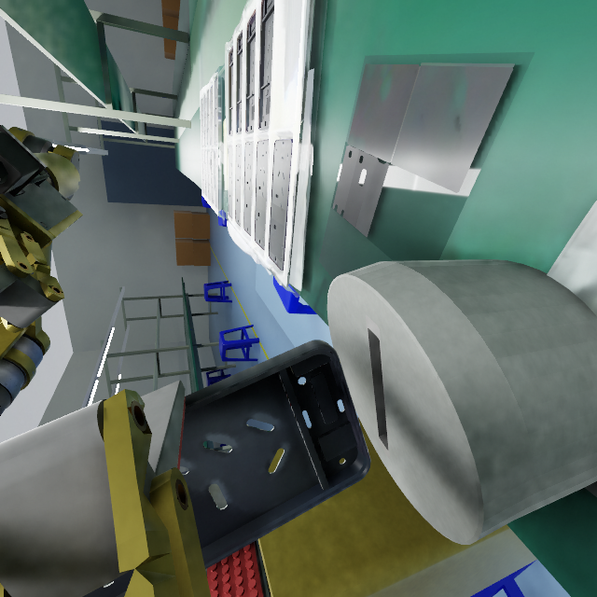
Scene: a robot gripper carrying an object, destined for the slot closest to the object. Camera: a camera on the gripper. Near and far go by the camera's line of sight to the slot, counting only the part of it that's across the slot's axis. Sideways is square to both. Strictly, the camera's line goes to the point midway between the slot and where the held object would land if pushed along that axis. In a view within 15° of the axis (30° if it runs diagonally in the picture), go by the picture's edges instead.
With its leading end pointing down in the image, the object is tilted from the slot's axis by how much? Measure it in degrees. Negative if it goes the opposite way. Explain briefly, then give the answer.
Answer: Leading end at (352, 405)
50 mm back along its center line: (251, 457)
If it were straight, that would be at (249, 449)
The difference has a component of 7.9 px down in the image
At about 2.49 px/mm, that's 7.9 / 2.49 = 3.2 mm
Its rear end leans asin(3.2 / 50) = 4° that way, so its leading end points up in the image
=> -4
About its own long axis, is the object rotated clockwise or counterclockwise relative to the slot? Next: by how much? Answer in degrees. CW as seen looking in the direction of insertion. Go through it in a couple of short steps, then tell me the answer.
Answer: Across its leading end, its midline runs from (332, 343) to (369, 460)
Matched to the slot, that would run from (341, 352) to (360, 448)
So it's rolled about 15° counterclockwise
=> Counterclockwise, 15°
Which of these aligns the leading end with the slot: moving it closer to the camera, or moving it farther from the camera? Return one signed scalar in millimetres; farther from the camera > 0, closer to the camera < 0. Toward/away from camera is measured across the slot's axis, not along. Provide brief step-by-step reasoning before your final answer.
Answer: Leading end at (352, 405), slot at (379, 395)
Gap along the axis ≈ 14.4 mm
Pushed straight in, it lands at (379, 394)
Its miss has a component of 1.2 px closer to the camera
Scale that way ≈ 0.63 px/mm
Offset = 1.2 / 0.63 = 1.9 mm
=> 1.9
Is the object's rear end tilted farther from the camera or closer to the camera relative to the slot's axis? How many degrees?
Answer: Closer, 1°
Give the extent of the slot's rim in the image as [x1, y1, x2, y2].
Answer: [367, 326, 388, 452]
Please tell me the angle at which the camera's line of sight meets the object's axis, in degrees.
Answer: 77°
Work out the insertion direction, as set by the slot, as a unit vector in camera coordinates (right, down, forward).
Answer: [0.93, -0.32, 0.18]
